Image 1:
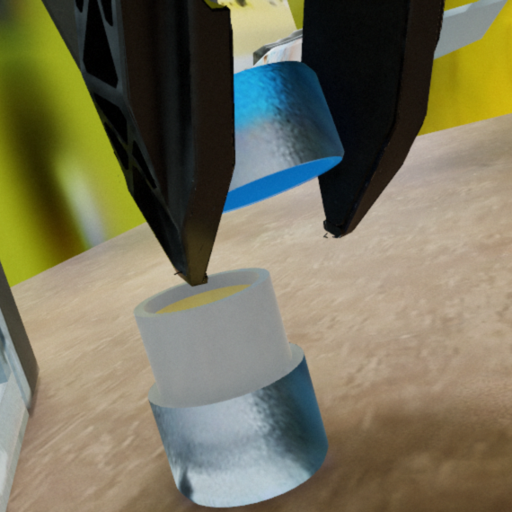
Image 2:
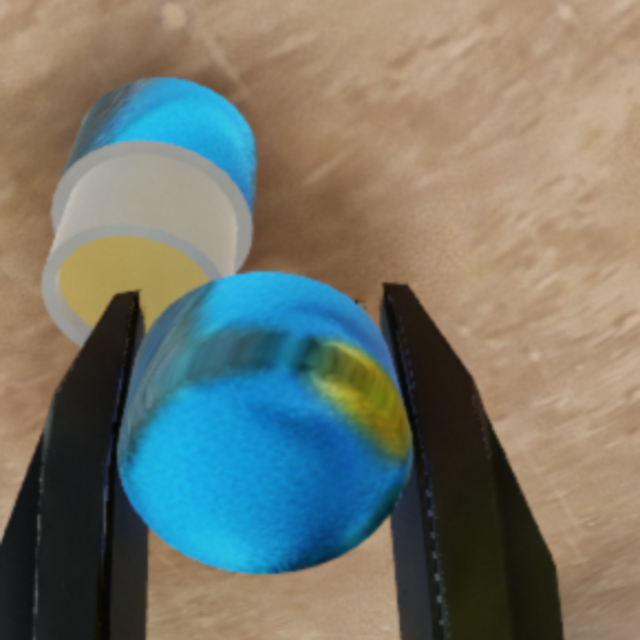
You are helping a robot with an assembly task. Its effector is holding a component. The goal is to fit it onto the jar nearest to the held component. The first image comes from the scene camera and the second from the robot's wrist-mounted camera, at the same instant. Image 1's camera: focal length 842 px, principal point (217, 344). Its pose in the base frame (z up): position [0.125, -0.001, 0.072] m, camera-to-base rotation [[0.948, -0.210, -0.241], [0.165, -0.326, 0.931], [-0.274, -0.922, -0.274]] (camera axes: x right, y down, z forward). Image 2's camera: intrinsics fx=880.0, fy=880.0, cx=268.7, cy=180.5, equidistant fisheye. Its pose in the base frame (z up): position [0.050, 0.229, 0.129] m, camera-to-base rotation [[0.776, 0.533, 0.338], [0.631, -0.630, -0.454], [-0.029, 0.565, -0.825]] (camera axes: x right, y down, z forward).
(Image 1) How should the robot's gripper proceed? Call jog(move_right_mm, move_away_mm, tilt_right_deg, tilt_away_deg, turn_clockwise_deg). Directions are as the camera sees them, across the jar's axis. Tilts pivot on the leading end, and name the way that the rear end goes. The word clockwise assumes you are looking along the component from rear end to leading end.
jog(-17.0, -7.6, 4, -15, 0)
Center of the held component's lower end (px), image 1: (264, 189)
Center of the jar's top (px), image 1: (201, 291)
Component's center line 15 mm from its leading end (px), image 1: (237, 116)
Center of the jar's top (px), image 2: (134, 300)
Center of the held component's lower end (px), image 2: (263, 385)
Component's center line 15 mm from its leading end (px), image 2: (265, 456)
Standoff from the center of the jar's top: 14.3 mm
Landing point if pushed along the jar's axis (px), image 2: (266, 309)
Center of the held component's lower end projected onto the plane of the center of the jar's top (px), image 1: (283, 259)
